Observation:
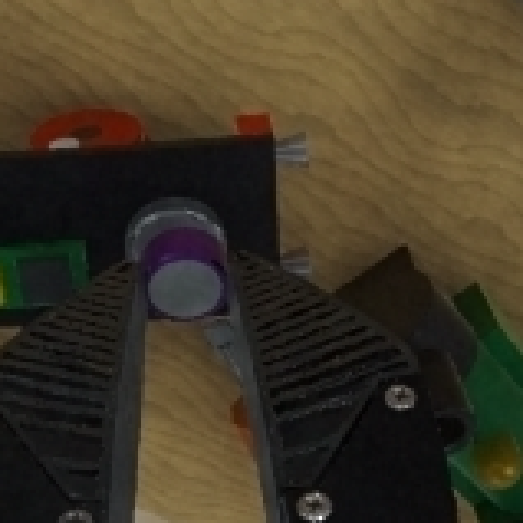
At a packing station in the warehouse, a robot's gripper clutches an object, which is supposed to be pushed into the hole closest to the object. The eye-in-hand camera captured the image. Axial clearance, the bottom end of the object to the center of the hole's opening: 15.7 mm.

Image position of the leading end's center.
(184, 261)
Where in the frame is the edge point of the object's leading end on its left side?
(140, 262)
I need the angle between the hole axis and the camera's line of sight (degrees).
33.5 degrees
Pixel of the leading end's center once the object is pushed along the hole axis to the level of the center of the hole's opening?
(181, 222)
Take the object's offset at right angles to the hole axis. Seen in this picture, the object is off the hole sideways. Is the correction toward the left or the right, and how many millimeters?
Toward the left, 1.6 mm
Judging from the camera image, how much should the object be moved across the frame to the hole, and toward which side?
1.6 mm toward the left
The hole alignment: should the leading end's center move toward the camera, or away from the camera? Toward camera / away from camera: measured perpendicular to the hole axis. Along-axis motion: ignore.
away
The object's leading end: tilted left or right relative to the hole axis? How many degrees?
right, 0.3 degrees
